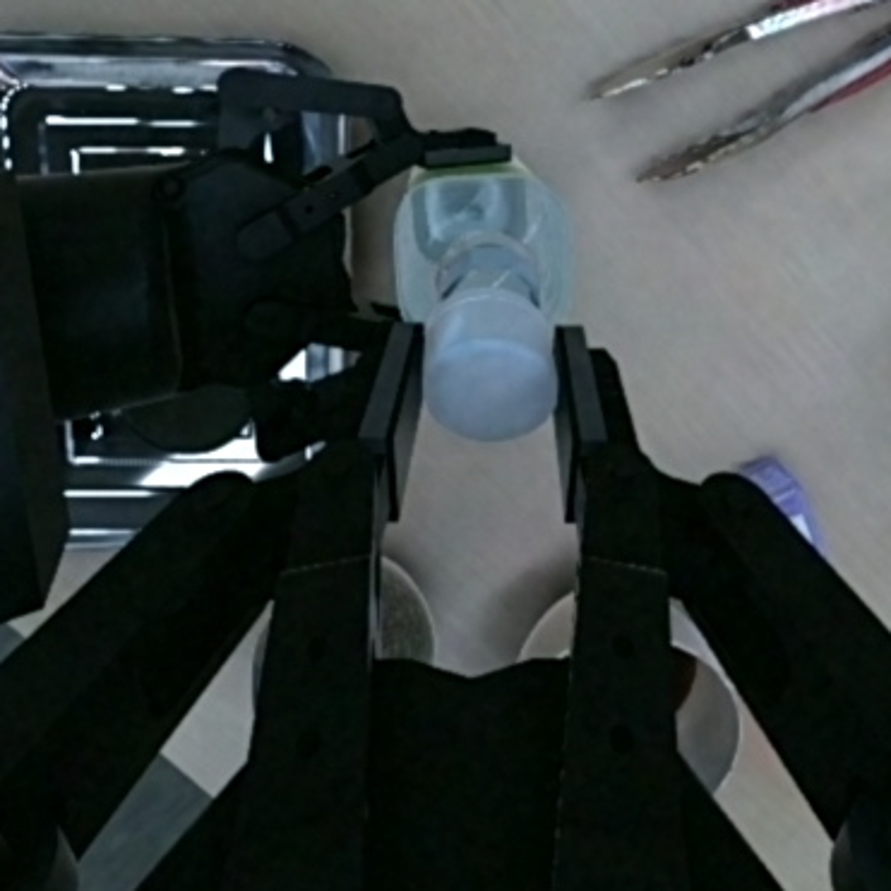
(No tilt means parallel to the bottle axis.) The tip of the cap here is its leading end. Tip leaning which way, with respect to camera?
Toward the camera.
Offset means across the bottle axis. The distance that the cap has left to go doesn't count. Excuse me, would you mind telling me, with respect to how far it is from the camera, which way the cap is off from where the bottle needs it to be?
Too far from the camera
